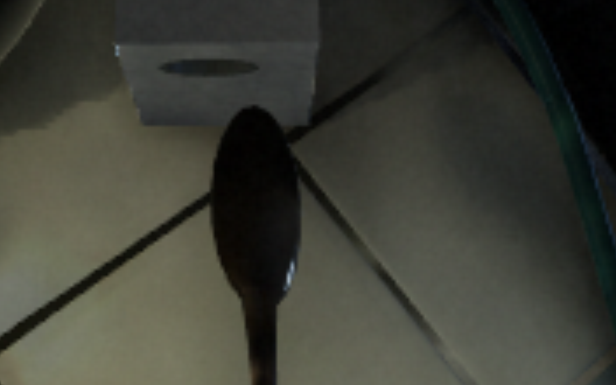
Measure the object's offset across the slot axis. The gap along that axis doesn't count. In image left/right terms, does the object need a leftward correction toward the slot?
Yes
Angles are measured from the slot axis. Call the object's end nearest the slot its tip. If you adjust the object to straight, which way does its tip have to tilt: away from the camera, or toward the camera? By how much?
Toward the camera, 18 degrees
